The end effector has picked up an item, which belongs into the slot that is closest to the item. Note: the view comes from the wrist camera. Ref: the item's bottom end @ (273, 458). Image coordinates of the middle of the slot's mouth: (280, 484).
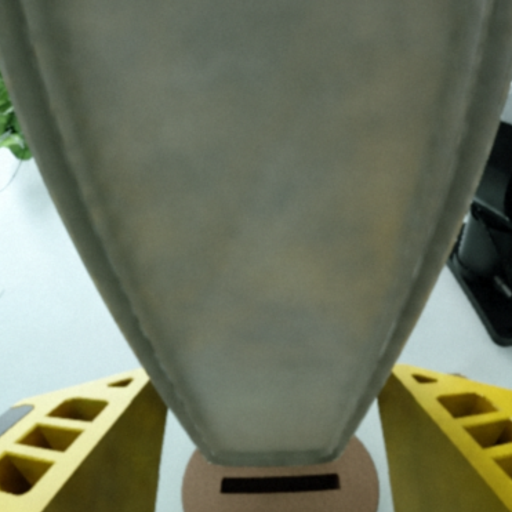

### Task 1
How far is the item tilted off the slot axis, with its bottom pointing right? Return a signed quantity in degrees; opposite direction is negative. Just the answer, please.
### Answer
-1
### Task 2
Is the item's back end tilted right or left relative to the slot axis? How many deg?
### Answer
right, 1 degree
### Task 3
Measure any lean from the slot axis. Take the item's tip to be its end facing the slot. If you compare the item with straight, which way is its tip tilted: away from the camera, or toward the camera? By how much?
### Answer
Away from the camera, 14 degrees
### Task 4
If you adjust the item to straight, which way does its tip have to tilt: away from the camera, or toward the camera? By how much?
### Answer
Toward the camera, 14 degrees
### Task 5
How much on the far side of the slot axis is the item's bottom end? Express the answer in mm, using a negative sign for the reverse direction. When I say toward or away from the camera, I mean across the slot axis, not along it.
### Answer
4
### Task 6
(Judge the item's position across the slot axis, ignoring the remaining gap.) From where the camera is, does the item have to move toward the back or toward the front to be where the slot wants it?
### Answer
front
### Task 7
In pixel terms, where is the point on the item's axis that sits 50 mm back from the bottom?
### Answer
(272, 422)
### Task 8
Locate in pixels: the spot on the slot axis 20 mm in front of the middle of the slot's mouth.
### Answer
(279, 466)
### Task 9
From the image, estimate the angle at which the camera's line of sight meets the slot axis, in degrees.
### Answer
23 degrees
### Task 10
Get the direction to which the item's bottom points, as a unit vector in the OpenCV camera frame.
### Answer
[0.02, 0.64, 0.76]
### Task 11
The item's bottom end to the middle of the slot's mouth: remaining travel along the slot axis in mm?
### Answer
20 mm
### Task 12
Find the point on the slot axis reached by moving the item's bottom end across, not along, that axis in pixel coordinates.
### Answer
(279, 466)
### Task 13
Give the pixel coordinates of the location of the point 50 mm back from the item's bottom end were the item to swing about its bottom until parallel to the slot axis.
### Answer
(270, 390)
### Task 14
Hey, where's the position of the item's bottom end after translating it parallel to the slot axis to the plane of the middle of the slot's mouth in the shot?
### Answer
(274, 477)
